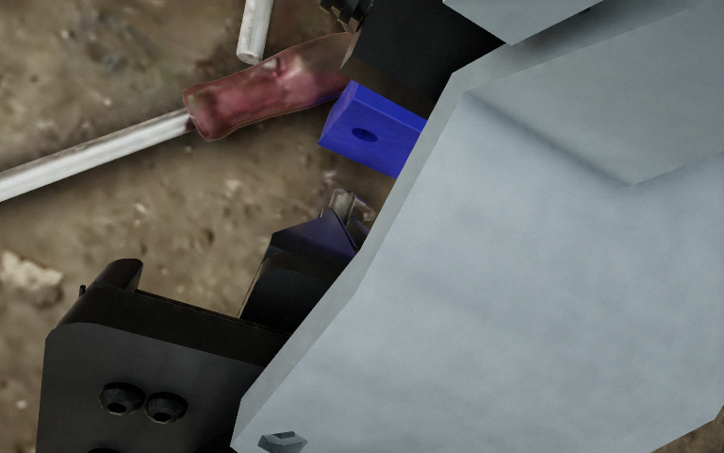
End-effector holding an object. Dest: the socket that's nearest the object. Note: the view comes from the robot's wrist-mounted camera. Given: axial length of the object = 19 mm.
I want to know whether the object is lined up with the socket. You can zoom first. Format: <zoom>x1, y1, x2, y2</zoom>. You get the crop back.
<zoom>290, 100, 420, 230</zoom>
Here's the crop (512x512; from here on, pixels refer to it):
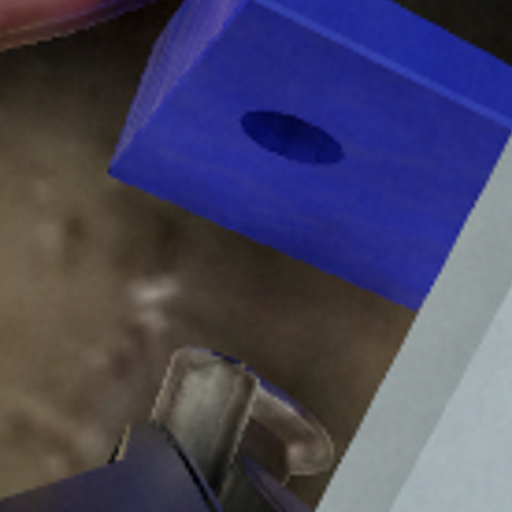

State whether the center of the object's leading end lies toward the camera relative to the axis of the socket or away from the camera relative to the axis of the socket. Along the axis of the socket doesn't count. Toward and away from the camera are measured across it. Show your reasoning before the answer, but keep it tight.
Leading end at [219, 362], socket at [291, 138]
Gap along the axis ≈ 24.5 mm
Pushed straight in, it lands at [289, 161]
Its miss has a component of 22.5 px away from the camera
Scale that way ≈ 3.43 px/mm
Offset = 22.5 / 3.43 = 6.6 mm
Final answer: Away

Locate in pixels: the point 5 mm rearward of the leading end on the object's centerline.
[204, 404]

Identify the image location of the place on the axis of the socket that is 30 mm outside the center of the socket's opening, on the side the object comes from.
[201, 395]

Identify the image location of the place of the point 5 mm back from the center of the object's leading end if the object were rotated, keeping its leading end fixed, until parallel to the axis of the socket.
[204, 404]
